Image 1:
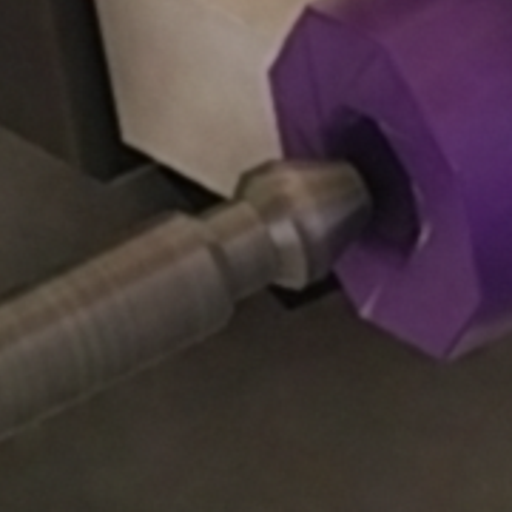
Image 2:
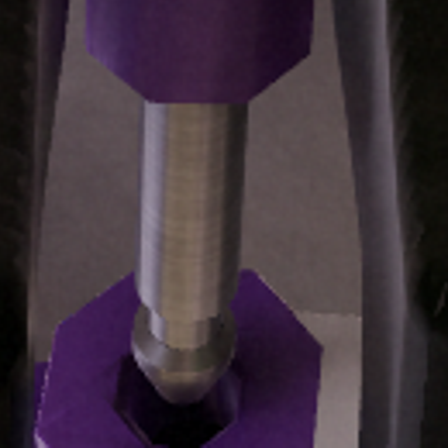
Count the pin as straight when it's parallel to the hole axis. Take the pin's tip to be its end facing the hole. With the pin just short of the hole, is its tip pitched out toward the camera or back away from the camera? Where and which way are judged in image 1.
Out toward the camera
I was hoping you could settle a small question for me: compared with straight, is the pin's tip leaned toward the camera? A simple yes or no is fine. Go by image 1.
Yes
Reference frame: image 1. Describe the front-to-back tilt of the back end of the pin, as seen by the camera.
Leaning away from the camera
